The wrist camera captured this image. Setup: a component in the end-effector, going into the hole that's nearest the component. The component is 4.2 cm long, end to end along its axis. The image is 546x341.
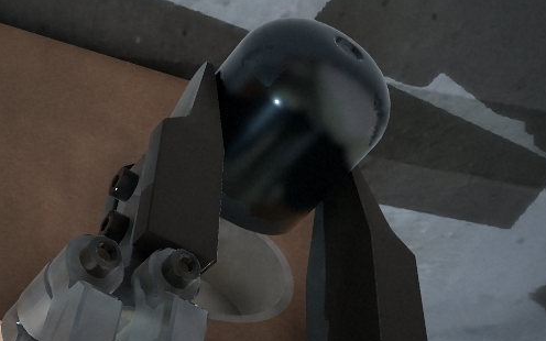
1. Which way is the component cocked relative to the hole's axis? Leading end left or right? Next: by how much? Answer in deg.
Left, 12°
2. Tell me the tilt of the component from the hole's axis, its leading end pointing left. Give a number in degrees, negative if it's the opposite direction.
+12
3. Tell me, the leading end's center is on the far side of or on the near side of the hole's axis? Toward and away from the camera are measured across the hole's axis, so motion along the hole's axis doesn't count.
Far side
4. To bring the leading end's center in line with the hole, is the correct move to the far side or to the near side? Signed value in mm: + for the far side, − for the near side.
-11
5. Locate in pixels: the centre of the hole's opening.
(209, 257)
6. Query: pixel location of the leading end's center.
(233, 177)
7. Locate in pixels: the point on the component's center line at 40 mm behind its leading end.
(343, 54)
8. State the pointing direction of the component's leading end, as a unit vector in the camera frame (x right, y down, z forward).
[-0.56, 0.66, 0.51]
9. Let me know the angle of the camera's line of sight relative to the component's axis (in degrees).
58°
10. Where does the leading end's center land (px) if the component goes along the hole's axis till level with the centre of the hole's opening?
(209, 222)
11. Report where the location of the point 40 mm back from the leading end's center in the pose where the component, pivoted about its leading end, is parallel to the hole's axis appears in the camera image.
(307, 34)
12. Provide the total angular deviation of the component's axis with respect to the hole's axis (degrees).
12°
